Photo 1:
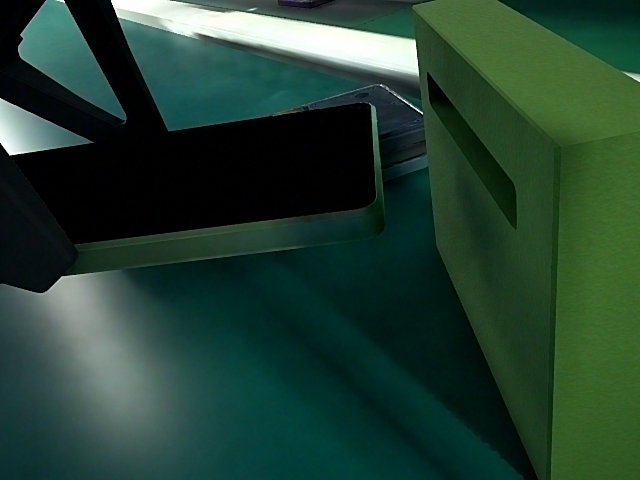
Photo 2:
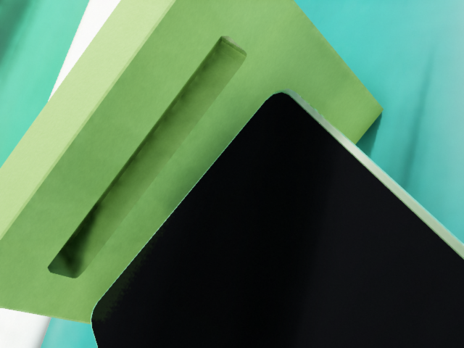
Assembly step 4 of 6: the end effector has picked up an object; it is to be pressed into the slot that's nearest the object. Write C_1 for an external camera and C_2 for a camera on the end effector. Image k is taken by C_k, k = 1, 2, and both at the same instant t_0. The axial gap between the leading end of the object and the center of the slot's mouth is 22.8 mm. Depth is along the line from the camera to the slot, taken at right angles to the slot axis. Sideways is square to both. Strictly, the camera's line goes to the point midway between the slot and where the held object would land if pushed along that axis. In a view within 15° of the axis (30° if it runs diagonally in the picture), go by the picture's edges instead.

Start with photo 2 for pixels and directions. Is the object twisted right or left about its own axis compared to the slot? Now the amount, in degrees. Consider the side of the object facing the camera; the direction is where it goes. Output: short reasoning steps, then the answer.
Across its leading end, its midline runs from (99, 310) to (282, 91)
Matched to the slot, that would run from (92, 309) to (288, 96)
So it's rolled about 4° left
=> 4° left

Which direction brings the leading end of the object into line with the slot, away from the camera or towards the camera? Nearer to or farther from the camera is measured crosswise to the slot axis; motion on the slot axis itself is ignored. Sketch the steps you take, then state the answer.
Photo 2: leading end at (184, 209), slot at (146, 163)
Photo 1: leading end at (380, 154), slot at (462, 135)
Let g be the gap along the axis, d the offset away from photo 2's camera, and s the offset to the right in photo 2
s ≈ 0.2 mm
In photo 2 it looks 14.9 mm out along the axis: 0.63 g + 0.78 d = 14.9
In photo 1 it looks 22.3 mm out along the axis: 0.98 g + 0.15 d - 0.16 s = 22.3
Solving: g = 22.7 mm, d = 0.8 mm
=> towards

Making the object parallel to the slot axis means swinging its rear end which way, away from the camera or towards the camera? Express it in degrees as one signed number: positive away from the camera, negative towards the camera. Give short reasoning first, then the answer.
Leading end at (184, 209)
30 mm back along its center line: (236, 298)
If it were straight, that would be at (248, 287)
The difference has a component of 1.8 px away from the camera
At about 2.59 px/mm, that's 1.8 / 2.59 = 0.7 mm
Its rear end leans asin(0.7 / 30) = 1° that way, so its leading end points towards the camera
=> -1

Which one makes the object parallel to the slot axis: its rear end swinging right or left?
right
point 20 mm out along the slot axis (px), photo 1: (389, 150)
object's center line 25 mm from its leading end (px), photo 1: (290, 167)
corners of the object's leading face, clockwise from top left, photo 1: (374, 100), (377, 123), (388, 234), (383, 203)
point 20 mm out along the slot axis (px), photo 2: (177, 202)
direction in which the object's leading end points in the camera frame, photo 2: [-0.44, -0.59, 0.68]
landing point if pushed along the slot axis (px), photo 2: (148, 164)
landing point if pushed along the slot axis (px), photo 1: (462, 137)
